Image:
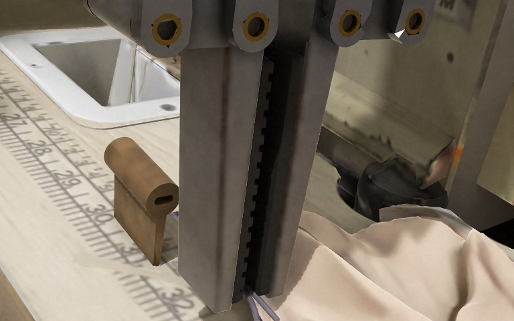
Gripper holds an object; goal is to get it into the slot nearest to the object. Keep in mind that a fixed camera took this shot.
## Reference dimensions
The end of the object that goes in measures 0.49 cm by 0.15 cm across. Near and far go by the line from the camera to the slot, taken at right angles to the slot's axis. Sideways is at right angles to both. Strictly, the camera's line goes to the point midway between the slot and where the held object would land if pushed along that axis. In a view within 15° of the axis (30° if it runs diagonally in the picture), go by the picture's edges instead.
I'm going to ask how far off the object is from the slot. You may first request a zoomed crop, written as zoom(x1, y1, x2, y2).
zoom(110, 160, 210, 260)
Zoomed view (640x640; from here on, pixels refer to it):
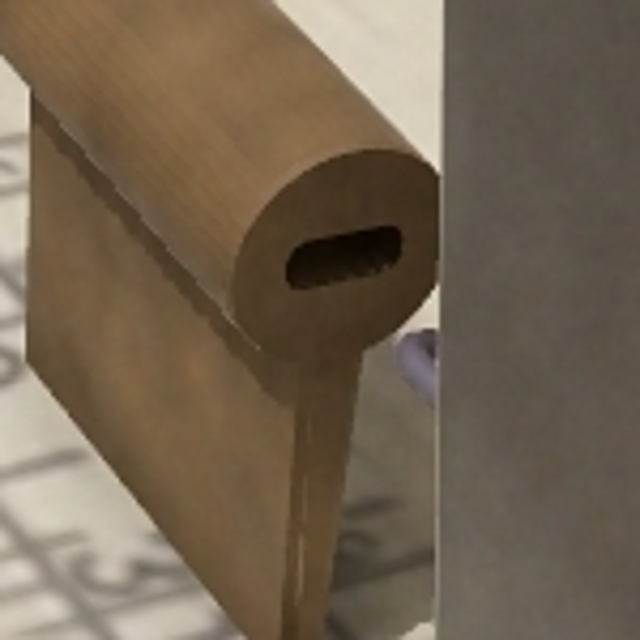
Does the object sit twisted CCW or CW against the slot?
It sits twisted 8° CW.
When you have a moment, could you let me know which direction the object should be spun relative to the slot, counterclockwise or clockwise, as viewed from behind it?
Counterclockwise
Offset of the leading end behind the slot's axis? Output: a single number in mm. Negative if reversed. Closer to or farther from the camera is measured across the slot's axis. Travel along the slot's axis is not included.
1.9
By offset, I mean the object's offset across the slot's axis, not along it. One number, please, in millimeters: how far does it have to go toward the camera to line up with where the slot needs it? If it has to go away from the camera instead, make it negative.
+1.9 mm
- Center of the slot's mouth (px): [344, 257]
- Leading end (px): [421, 335]
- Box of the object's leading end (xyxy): [378, 319, 464, 352]
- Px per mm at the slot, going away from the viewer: 16.0
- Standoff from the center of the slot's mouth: 5.4 mm
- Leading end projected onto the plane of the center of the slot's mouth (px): [367, 276]
